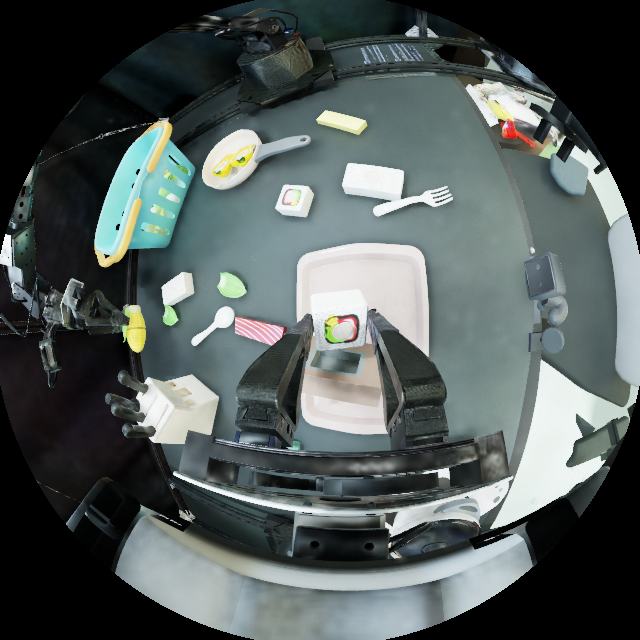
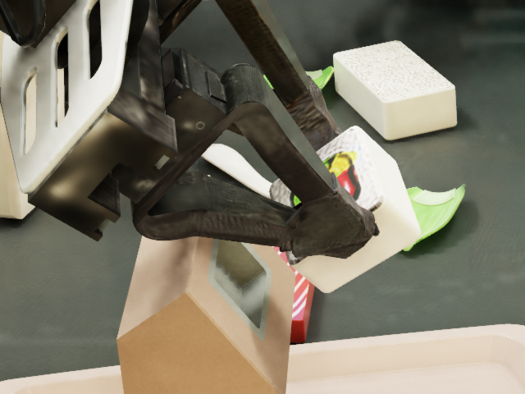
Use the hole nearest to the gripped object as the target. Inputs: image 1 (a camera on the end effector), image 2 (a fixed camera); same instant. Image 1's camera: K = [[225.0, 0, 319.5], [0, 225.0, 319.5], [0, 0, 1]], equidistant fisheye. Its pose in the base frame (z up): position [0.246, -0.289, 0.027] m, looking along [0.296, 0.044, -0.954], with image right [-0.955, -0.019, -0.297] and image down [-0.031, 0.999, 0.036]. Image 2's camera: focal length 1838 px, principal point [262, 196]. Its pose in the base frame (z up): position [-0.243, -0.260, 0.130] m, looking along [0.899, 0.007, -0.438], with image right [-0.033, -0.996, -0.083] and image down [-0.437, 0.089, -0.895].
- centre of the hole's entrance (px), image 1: [336, 360]

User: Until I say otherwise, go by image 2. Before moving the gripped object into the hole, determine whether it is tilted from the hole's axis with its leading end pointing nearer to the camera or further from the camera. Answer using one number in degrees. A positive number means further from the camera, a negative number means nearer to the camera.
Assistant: 0
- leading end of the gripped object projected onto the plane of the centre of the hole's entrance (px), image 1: [340, 361]
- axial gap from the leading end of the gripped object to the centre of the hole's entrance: 23.2 mm
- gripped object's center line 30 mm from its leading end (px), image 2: [370, 192]
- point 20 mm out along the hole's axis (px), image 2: [288, 242]
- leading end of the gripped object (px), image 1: [339, 340]
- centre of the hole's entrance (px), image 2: [240, 274]
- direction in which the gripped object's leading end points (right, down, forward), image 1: [0.07, 0.81, 0.58]
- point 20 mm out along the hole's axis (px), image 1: [335, 342]
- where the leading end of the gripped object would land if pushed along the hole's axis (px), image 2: [238, 279]

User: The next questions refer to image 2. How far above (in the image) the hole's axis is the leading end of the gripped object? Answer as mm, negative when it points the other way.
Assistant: -0.8
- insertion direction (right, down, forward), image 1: [0.08, 0.81, 0.59]

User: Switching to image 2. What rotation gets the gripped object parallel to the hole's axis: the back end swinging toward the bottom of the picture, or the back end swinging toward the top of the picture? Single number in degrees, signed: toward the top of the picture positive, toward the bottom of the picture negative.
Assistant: 1

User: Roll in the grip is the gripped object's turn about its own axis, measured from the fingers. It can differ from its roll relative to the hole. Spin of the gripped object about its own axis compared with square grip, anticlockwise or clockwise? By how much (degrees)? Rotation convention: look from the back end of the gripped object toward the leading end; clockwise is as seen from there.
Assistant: anticlockwise, 10°
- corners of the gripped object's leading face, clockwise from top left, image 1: [315, 335], [359, 330], [365, 347], [317, 352]
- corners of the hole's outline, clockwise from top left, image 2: [222, 221], [266, 271], [260, 331], [213, 278]

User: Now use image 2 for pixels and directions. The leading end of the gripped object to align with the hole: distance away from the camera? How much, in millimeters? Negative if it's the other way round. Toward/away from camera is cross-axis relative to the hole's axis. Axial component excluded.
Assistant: 3.8
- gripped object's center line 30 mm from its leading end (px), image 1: [338, 308]
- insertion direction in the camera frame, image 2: [-0.78, 0.54, 0.32]

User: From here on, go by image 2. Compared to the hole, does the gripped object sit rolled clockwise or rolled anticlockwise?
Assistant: anticlockwise
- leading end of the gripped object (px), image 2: [295, 241]
